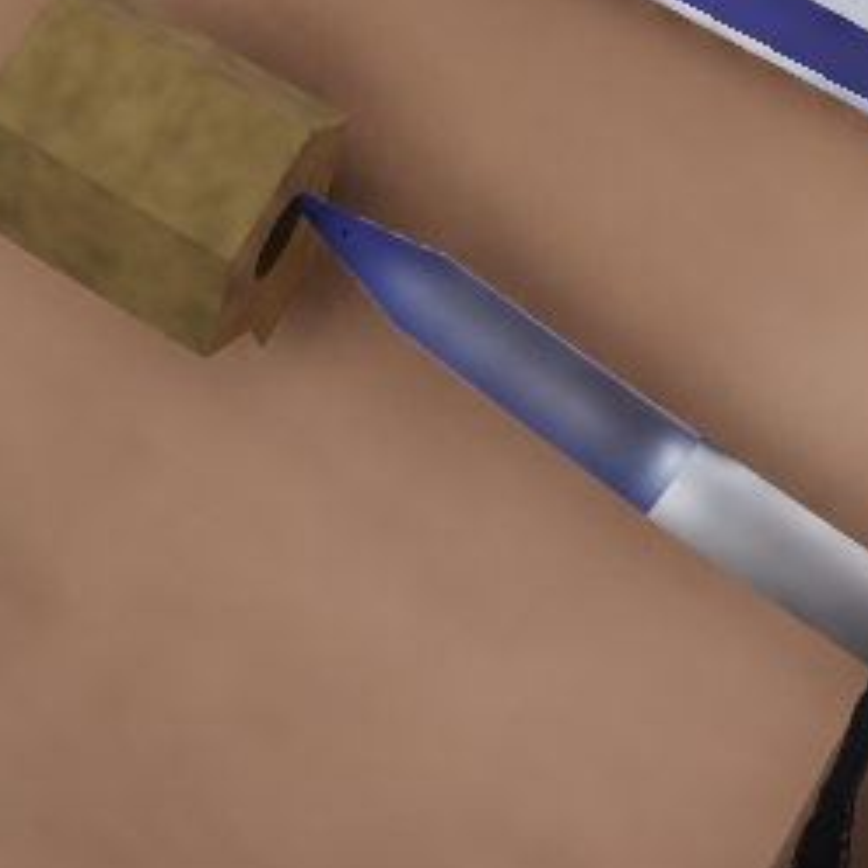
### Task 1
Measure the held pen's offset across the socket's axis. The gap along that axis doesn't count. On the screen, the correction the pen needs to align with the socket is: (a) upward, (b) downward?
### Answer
(b) downward

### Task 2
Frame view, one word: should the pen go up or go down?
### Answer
down

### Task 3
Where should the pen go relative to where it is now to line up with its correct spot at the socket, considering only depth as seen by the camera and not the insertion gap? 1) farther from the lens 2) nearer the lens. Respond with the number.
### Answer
1

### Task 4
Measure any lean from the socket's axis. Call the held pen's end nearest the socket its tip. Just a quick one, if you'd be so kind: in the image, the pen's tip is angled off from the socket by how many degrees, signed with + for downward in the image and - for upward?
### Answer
-9°
